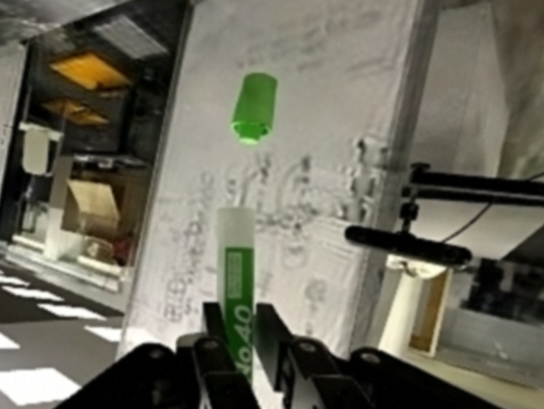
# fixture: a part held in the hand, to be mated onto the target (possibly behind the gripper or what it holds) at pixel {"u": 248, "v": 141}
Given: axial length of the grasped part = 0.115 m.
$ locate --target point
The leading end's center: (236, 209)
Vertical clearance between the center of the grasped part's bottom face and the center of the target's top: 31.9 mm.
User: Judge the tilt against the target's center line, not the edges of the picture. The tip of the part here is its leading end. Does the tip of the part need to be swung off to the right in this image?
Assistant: Yes.
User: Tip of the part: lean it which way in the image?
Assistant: Right
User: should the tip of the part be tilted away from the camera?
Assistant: no
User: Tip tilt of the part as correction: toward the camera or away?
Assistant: As correction, the tip should be tilted 4° toward the camera.
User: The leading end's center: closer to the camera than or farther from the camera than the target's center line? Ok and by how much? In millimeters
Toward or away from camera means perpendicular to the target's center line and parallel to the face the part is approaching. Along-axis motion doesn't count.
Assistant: Can't tell exactly from this view: probably between 2.0 mm closer and 10.0 mm farther. A closer look or another angle would help.
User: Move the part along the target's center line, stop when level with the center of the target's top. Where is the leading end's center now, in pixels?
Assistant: (249, 143)
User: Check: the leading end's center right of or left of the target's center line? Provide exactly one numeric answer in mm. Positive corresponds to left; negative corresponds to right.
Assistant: -0.8
